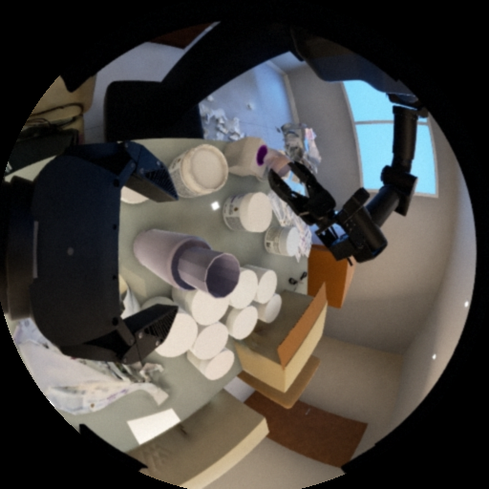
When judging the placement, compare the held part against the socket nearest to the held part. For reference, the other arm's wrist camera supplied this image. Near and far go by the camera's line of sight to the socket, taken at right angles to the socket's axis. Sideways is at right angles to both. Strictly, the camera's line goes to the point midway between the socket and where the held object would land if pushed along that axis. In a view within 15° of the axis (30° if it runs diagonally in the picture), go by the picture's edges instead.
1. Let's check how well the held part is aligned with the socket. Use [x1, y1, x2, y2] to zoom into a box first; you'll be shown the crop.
[210, 120, 310, 220]
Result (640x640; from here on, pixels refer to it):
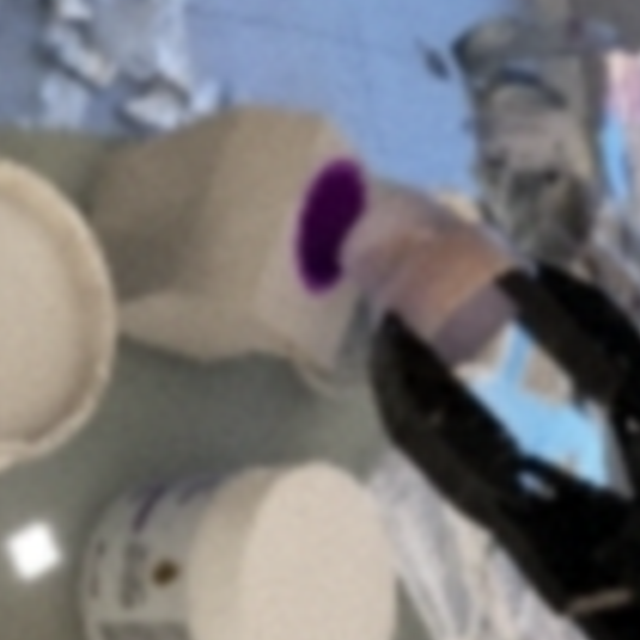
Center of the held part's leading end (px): (380, 227)
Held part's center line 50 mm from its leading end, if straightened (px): (498, 258)
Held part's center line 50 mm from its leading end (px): (466, 312)
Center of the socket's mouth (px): (332, 226)
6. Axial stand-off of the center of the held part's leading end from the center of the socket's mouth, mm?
Can't tell exactly at this size: about 6 to 53 mm. A closer look would settle it.
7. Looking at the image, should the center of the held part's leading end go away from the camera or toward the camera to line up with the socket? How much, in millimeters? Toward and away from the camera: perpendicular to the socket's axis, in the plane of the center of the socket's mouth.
Can't tell exactly from this view: probably between 11 mm toward and 12 mm away. A closer look or another angle would help.
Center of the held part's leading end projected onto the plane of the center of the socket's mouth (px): (338, 218)
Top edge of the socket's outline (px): (345, 169)
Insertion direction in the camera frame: [-0.83, -0.42, 0.38]
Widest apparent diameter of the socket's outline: 116 px
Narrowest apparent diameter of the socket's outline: 54 px
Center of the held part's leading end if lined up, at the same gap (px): (374, 236)
